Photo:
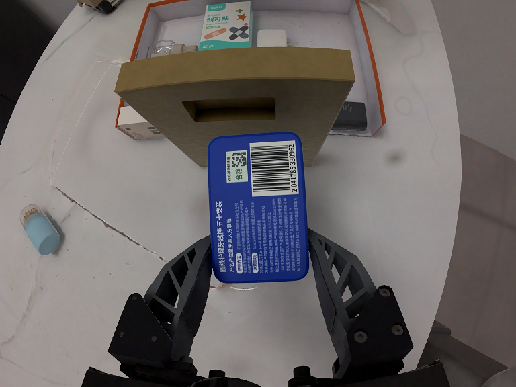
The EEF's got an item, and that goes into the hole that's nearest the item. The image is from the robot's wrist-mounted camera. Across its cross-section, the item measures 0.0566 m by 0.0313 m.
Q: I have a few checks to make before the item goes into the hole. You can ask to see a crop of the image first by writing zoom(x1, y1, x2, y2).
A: zoom(70, 80, 370, 380)
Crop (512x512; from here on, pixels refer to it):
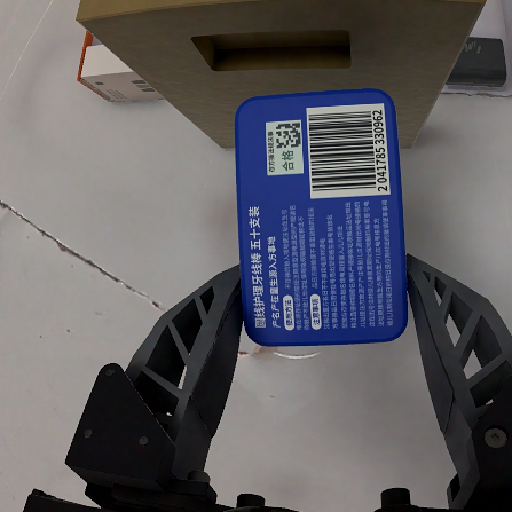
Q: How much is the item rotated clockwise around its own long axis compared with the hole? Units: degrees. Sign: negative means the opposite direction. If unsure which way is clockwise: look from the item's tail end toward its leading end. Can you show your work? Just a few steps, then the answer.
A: Across its leading end, its midline runs from (251, 106) to (381, 97)
Matched to the hole, that would run from (251, 106) to (381, 97)
So it's rolled about 0°
So: 0
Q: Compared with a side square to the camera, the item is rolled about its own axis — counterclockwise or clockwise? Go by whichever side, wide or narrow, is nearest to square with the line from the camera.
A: Counterclockwise
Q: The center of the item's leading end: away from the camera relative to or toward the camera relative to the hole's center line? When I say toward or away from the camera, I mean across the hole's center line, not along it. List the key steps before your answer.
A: Leading end at (316, 101), hole at (274, 52)
Gap along the axis ≈ 17.4 mm
Pushed straight in, it lands at (317, 59)
Its miss has a component of 5.7 px away from the camera
Scale that way ≈ 1.13 px/mm
Offset = 5.7 / 1.13 = 5.0 mm
So: Away
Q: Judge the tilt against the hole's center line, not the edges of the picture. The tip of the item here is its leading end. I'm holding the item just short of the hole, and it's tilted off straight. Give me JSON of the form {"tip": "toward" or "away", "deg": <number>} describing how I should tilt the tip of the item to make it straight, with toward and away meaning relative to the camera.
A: {"tip": "away", "deg": 4}
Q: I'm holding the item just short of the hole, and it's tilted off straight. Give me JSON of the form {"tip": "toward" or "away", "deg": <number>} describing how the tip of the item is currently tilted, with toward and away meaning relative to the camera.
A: {"tip": "toward", "deg": 4}
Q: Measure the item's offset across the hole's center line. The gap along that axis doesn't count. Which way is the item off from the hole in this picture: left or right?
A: right
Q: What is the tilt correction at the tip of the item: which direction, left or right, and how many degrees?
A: Right, 4°
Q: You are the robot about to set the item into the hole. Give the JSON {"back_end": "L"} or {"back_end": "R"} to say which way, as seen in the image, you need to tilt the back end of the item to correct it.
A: {"back_end": "L"}
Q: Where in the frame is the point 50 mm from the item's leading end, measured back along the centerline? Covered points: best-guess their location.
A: (322, 236)
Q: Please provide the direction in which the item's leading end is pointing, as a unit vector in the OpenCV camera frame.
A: [-0.05, -1.00, 0.07]
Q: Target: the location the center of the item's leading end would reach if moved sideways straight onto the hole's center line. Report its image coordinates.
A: (271, 94)
